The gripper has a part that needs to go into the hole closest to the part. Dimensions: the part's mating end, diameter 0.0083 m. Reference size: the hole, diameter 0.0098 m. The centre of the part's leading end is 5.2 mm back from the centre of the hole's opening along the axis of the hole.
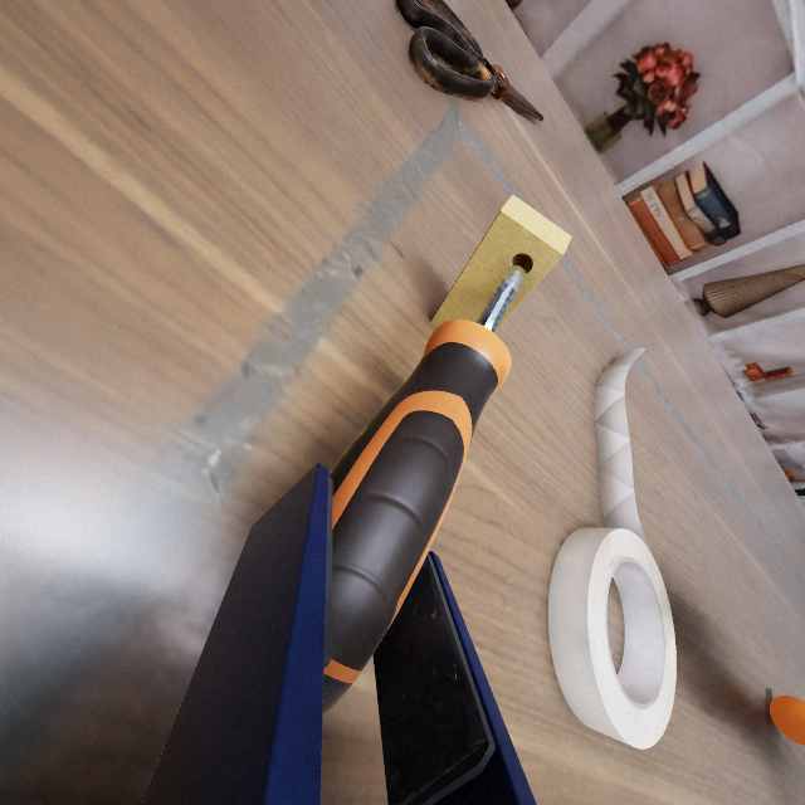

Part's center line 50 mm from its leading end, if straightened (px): (478, 339)
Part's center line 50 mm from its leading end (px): (470, 352)
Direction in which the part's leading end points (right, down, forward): [0.49, -0.75, 0.44]
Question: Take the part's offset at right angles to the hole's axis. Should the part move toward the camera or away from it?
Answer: toward
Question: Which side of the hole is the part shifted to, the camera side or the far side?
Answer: The far side, 2.0 mm.
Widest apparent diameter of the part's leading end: 19 px
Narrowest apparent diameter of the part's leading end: 16 px
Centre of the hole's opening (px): (521, 264)
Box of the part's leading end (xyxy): [507, 265, 525, 281]
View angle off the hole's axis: 29.0 degrees
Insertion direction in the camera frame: [0.45, -0.68, 0.58]
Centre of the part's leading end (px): (516, 273)
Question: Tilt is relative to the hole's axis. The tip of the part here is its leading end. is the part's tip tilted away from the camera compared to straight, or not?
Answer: no
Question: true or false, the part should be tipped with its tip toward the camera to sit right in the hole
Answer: false
